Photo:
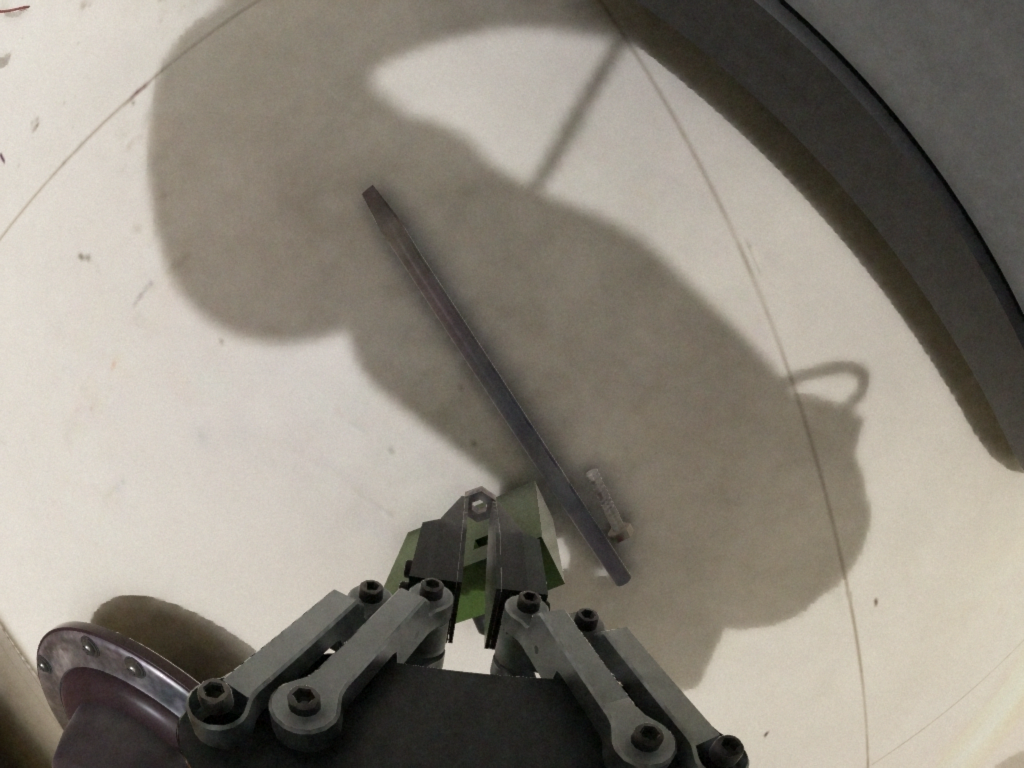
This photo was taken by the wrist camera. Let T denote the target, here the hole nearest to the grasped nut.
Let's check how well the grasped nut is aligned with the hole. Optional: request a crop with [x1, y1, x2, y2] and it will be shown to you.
[440, 480, 550, 590]
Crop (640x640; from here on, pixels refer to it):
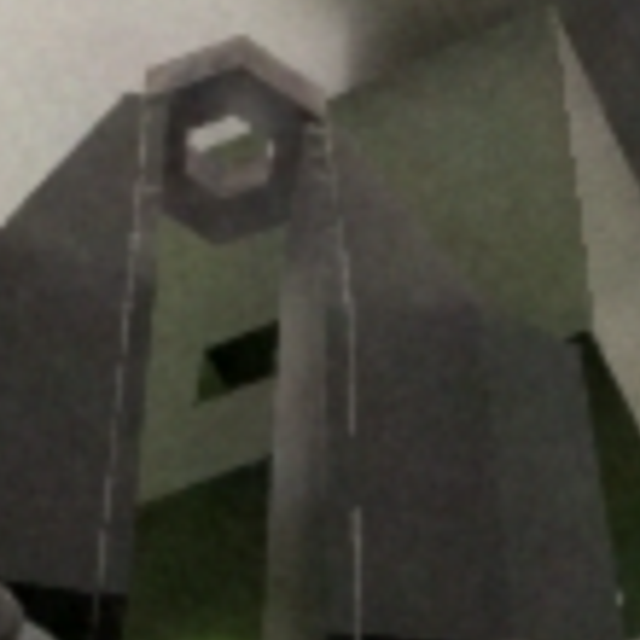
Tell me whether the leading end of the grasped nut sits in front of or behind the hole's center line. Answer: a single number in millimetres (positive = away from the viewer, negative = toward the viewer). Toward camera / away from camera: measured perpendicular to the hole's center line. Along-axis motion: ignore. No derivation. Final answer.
-2.5
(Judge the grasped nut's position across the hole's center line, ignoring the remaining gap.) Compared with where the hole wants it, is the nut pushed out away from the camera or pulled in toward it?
Pulled in
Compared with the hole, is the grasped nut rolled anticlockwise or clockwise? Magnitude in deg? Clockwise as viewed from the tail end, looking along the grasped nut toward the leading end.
Clockwise, 1°
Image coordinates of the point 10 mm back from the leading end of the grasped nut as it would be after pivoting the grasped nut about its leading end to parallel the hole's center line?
(192, 71)
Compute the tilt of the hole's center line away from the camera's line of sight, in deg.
67°
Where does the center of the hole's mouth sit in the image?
(319, 329)
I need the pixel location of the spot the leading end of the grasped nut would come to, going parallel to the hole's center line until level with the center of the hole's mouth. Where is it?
(330, 341)
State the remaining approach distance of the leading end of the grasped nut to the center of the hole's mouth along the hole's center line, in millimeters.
9.4 mm
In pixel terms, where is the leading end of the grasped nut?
(264, 213)
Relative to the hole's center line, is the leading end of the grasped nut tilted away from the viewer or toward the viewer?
Away
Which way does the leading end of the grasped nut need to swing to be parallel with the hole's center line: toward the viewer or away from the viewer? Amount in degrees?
Toward, 7°
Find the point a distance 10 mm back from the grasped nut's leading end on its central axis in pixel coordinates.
(198, 76)
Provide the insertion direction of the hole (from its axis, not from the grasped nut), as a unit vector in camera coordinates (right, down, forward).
[0.41, 0.90, 0.14]
